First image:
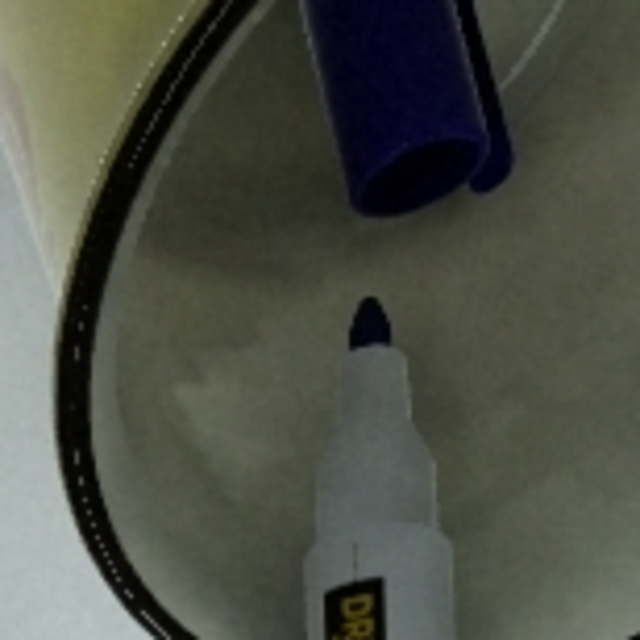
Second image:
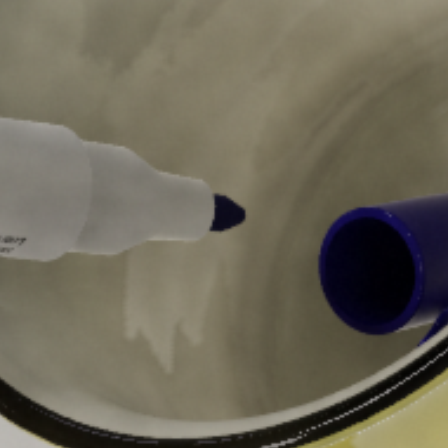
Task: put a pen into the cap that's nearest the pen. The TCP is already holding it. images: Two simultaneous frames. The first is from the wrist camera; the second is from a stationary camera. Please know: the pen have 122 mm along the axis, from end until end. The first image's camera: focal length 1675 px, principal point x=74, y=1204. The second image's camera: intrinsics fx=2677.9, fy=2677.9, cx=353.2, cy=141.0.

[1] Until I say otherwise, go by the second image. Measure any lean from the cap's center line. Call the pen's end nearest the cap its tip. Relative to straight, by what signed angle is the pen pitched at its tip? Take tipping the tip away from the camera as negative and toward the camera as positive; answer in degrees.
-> +9.5°
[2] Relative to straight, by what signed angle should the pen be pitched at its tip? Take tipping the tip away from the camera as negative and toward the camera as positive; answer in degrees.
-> -9.5°
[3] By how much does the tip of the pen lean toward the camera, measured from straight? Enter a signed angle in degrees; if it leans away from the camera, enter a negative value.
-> 9.5°
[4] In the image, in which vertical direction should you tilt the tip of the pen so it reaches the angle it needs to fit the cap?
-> Up
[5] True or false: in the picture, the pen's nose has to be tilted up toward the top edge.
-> True
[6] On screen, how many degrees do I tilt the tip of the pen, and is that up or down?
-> 13.4°, up
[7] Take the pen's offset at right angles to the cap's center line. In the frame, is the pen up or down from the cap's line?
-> It's up from the line in the frame.
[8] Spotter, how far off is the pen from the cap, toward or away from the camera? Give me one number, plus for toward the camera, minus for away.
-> -6.9 mm
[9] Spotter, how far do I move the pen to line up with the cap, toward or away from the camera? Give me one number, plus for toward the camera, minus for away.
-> +6.9 mm
